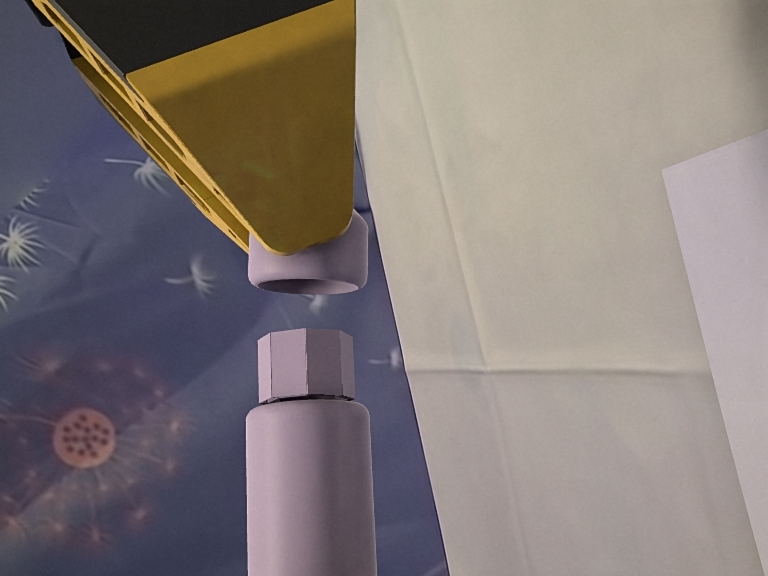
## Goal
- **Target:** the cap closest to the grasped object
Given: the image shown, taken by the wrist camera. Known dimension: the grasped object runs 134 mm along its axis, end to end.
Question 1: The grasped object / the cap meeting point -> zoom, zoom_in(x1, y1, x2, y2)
zoom_in(50, 156, 470, 576)
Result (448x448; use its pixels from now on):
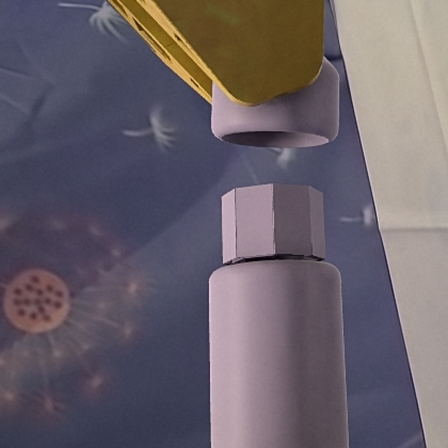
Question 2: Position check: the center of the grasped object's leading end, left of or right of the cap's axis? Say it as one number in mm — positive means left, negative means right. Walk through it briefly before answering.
Leading end at [272, 194], cap at [275, 139]
Gap along the axis ≈ 9.5 mm
Pushed straight in, it lands at [273, 138]
Its miss has a component of 1.5 px left
Scale that way ≈ 5.91 px/mm
Offset = 1.5 / 5.91 = 0.3 mm
=> 0.3
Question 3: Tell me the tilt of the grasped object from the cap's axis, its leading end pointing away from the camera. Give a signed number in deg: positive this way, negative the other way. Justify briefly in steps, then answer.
Leading end at [272, 194]
30 mm back along its center line: [278, 378]
If it were straight, that would be at [268, 377]
The difference has a component of 1.8 px towards the camera
At about 0.54 px/mm, that's 1.8 / 0.54 = 3.3 mm
Its tail end leans asin(3.3 / 30) = 6° that way, so its leading end points away from the camera
=> 6
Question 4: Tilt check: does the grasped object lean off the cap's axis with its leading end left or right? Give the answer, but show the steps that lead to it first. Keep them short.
Leading end at [272, 194]
30 mm back along its center line: [278, 378]
If it were straight, that would be at [268, 377]
The difference has a component of 9.7 px right
At about 6.2 px/mm, that's 9.7 / 6.2 = 1.6 mm
Its tail end leans asin(1.6 / 30) = 3° that way, so its leading end points left
=> left
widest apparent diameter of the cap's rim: 108 px
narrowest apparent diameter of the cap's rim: 16 px
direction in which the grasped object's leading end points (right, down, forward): [-0.05, -0.96, 0.26]
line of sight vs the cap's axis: 81°
